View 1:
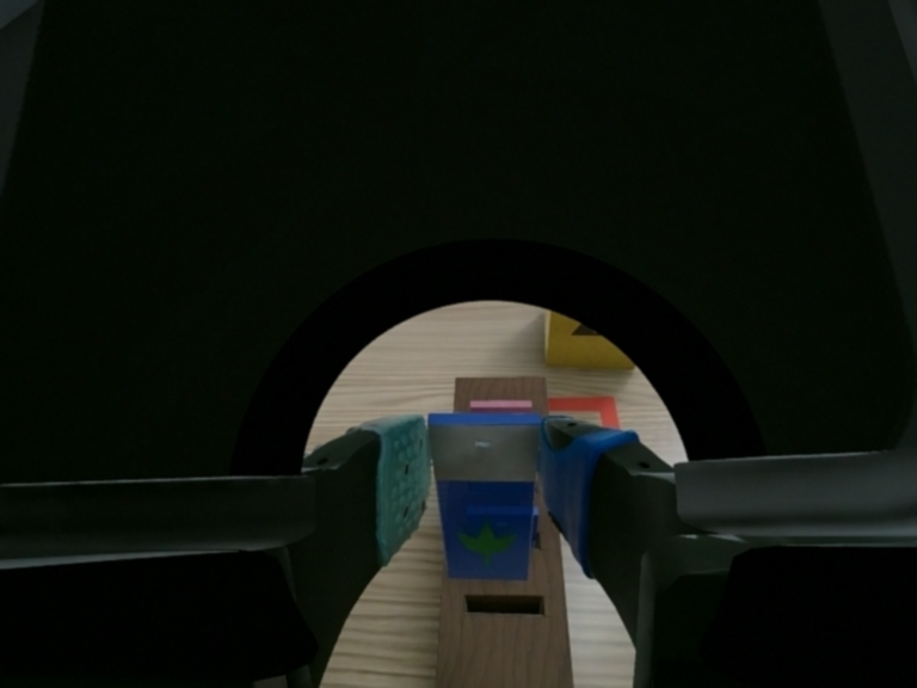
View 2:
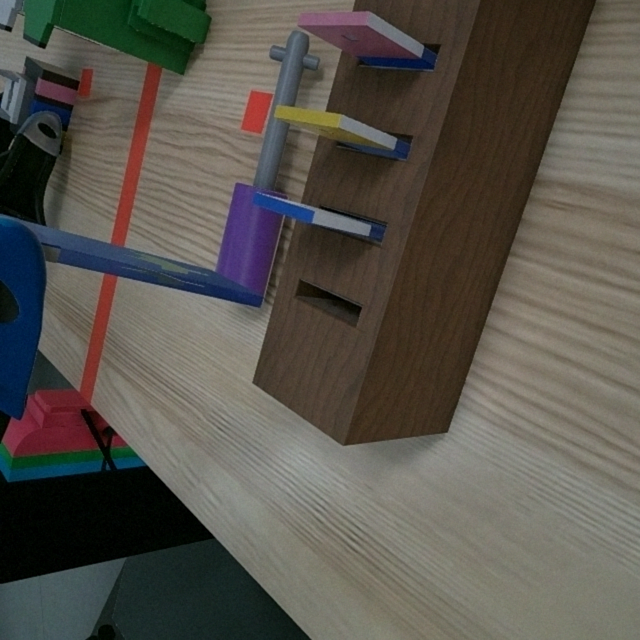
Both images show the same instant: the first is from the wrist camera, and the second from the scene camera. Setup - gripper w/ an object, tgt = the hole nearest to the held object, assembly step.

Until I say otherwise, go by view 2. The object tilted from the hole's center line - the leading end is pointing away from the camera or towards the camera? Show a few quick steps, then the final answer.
If it were straight, the object would be seen about 54° from end-on
It's seen about 52° from end-on
Its rear end leans 54 - 52 = 2° towards the camera, so its leading end points away from the camera
=> Away
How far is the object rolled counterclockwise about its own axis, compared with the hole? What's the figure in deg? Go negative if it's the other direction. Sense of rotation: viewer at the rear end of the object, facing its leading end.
0
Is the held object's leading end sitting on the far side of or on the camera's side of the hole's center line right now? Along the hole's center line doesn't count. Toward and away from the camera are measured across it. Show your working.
View 2: leading end at (234, 288), hole at (325, 300)
View 1: leading end at (487, 575), hole at (503, 605)
Let g be the gap along the axis, d the offset away from view 2's camera, and s the offset downward in view 2
s ≈ -0.7 mm
In view 2 it looks 25.0 mm out along the axis: 0.71 g + 0.71 d = 25.0
In view 1 it looks -4.9 mm across the axis (right is positive): -0.97 d + 0.24 s = -4.9
Solving: g = 30.3 mm, d = 4.9 mm
=> Far side
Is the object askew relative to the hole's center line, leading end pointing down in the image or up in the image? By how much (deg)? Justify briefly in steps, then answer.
Leading end at (234, 288)
50 mm back along its center line: (54, 244)
If it were straight, that would be at (48, 266)
The difference has a component of 22.8 px up in the image
At about 4.66 px/mm, that's 22.8 / 4.66 = 4.9 mm
Its rear end leans asin(4.9 / 50) = 6° that way, so its leading end points down in the image
=> 6° down
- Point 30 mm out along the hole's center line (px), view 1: (503, 574)
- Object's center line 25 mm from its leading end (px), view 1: (486, 534)
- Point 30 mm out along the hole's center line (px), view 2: (246, 291)
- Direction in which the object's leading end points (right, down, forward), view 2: [0.67, 0.15, 0.72]
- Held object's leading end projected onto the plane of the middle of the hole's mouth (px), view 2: (314, 297)
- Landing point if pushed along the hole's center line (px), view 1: (489, 606)
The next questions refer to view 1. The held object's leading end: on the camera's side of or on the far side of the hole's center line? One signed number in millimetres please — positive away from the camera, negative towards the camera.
-0.3
